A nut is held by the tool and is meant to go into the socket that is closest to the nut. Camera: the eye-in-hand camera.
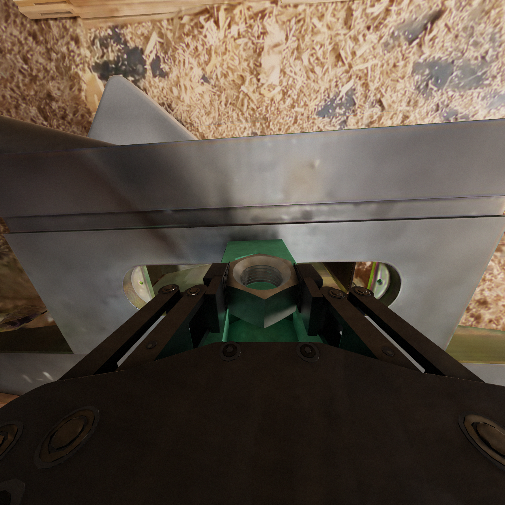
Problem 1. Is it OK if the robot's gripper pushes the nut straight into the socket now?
No. Tilt the nut's back end 7° away from the camera, pivoting on its leading end. Shift the nut 9 mm towards the camera. Then slide it straight in.
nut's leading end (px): (261, 299)
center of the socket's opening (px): (261, 321)
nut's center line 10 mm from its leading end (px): (261, 284)
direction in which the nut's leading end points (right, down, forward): [0.01, 0.88, 0.48]
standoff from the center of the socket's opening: 7 mm
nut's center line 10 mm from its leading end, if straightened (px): (260, 283)
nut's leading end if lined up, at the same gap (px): (261, 310)
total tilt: 7°
